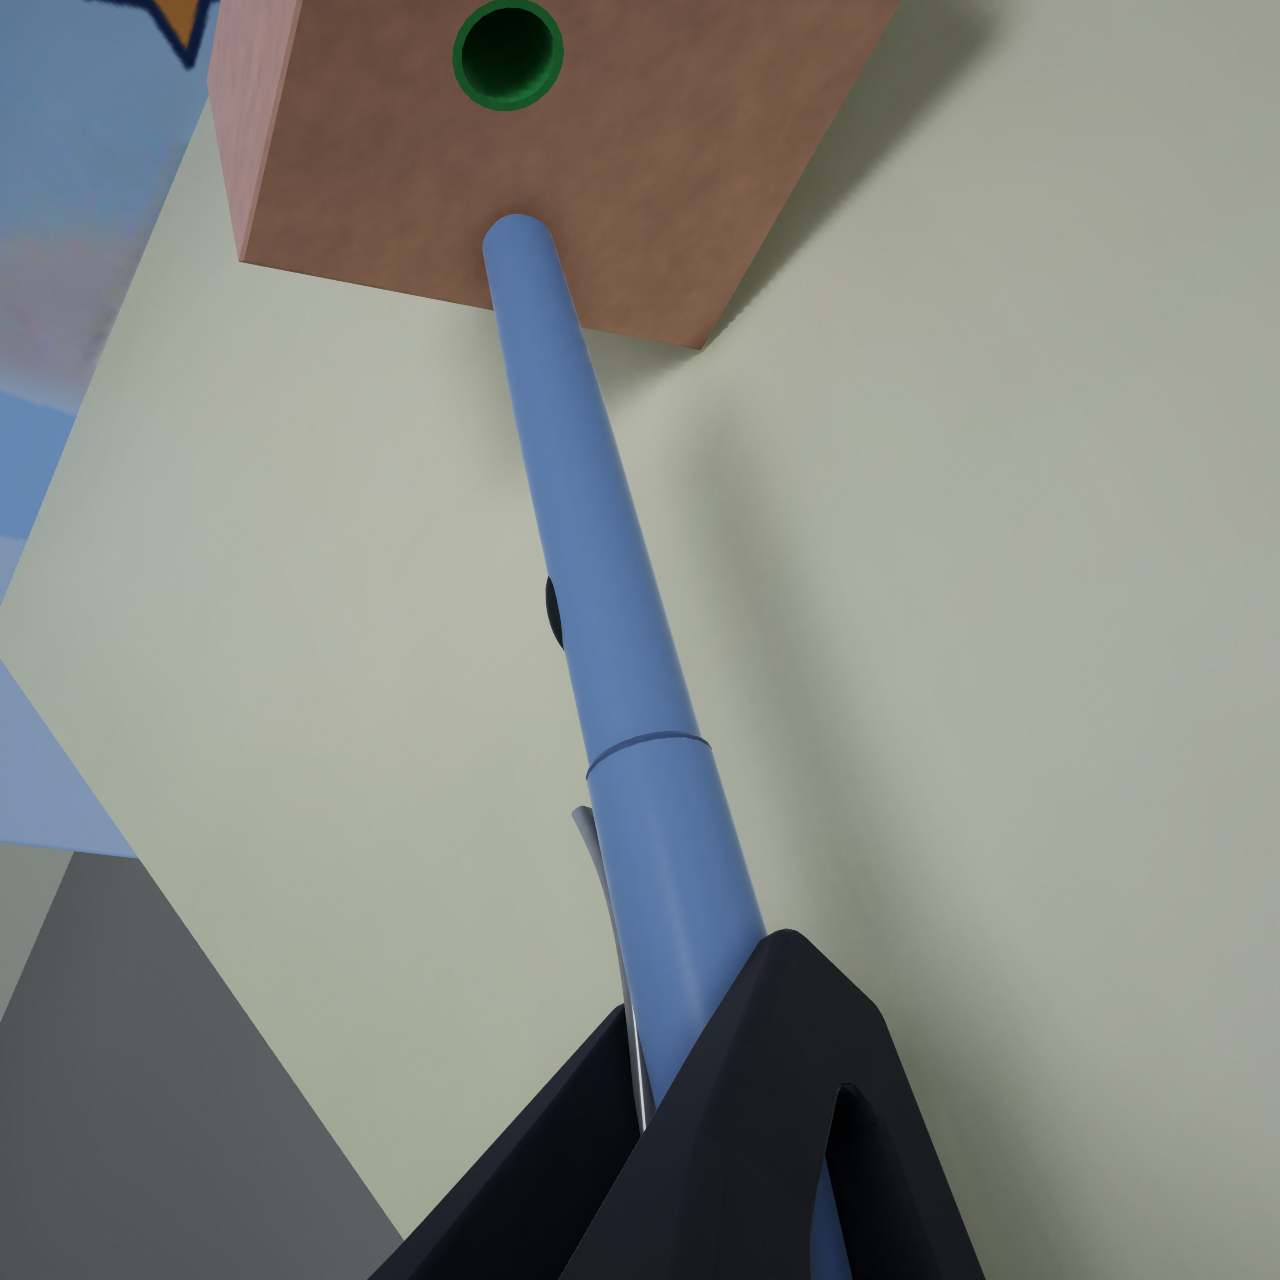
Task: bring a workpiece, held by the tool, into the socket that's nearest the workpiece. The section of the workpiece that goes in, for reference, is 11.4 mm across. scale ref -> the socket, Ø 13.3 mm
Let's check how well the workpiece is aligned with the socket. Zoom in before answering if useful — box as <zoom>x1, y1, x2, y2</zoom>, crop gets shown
<zoom>230, 0, 790, 560</zoom>
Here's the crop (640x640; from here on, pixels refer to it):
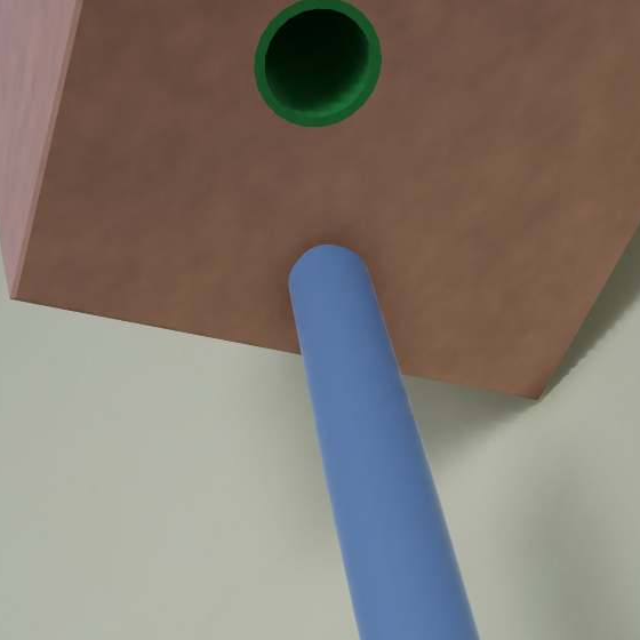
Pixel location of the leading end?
(326, 270)
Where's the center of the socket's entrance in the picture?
(318, 64)
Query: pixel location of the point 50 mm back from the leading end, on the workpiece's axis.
(404, 579)
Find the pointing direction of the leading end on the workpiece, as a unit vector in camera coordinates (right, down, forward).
[-0.22, -0.82, 0.52]
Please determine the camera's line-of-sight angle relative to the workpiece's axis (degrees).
38 degrees
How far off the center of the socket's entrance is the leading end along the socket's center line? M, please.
0.019 m
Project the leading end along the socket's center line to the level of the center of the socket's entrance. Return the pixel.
(292, 186)
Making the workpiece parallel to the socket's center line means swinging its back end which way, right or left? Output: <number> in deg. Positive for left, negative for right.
-5
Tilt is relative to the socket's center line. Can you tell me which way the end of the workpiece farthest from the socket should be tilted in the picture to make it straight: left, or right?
Right
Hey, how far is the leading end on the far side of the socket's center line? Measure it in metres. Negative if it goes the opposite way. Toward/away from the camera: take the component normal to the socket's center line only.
0.013
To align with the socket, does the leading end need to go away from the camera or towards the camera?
Towards
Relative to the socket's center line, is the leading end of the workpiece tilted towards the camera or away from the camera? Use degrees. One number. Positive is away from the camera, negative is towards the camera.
-1
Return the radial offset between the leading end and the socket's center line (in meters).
0.016 m
